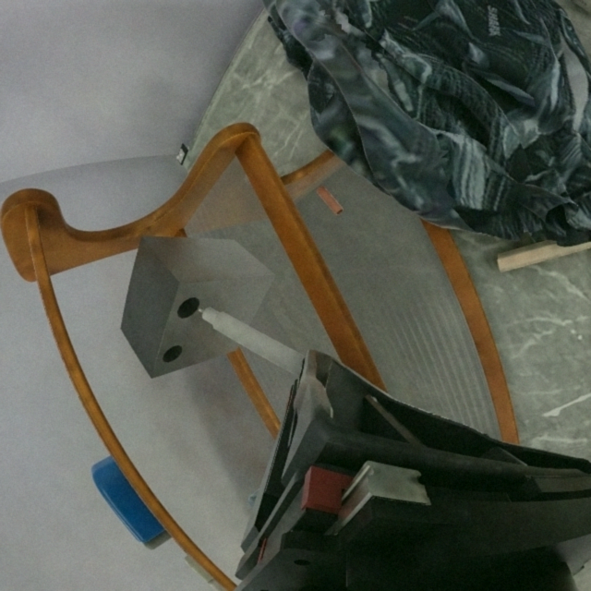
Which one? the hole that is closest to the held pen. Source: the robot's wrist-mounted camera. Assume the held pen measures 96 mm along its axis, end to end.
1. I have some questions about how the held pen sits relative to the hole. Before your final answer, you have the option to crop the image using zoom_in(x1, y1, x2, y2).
zoom_in(150, 290, 250, 390)
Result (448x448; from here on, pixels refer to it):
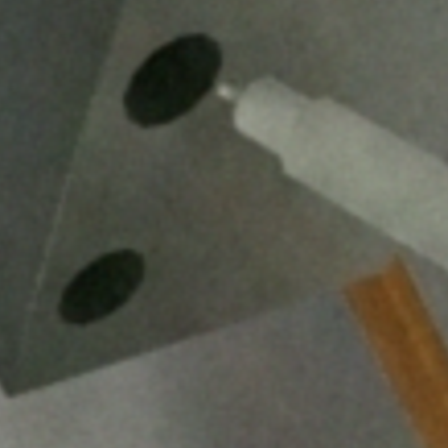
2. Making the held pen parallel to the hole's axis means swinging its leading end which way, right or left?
right
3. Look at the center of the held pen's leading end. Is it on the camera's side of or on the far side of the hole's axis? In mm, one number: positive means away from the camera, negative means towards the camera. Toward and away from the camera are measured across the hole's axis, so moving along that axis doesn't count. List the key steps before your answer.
Leading end at [221, 83], hole at [173, 81]
Gap along the axis ≈ 2.0 mm
Pushed straight in, it lands at [212, 73]
Its miss has a component of 19.9 px away from the camera
Scale that way ≈ 4.82 px/mm
Offset = 19.9 / 4.82 = 4.1 mm
So: 4.1
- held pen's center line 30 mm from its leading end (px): [418, 200]
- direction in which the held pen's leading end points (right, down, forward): [-0.86, -0.40, 0.32]
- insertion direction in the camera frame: [-0.71, -0.60, 0.38]
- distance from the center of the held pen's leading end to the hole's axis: 5.8 mm
